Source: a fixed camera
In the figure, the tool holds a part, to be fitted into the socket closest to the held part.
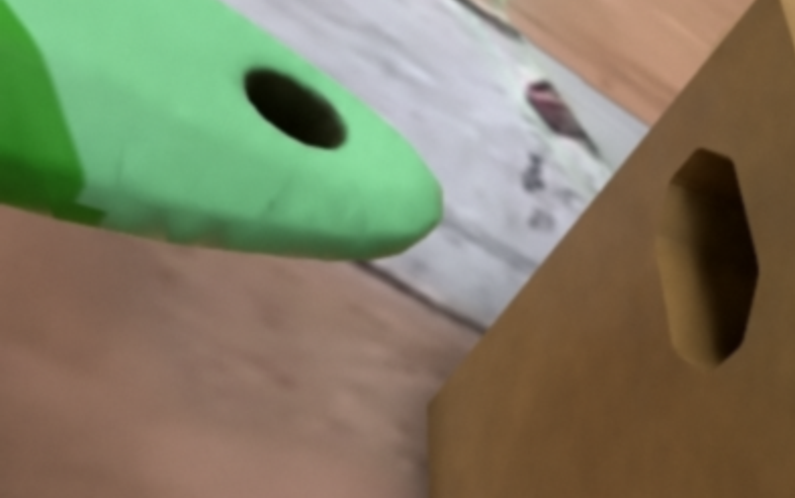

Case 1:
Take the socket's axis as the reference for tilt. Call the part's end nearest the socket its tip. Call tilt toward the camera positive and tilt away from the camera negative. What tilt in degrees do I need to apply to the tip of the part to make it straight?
+6°

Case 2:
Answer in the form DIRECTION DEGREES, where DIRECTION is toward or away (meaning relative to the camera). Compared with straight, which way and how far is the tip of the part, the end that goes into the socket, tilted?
away 6

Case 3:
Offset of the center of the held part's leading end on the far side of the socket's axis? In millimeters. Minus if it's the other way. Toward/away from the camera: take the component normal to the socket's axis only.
1
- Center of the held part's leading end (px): [433, 214]
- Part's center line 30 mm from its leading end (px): [76, 65]
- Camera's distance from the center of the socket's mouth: 11.4 cm
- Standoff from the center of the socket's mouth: 31 mm
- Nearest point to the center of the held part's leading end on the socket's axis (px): [448, 170]
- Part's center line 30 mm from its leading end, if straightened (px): [61, 101]
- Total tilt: 9 deg
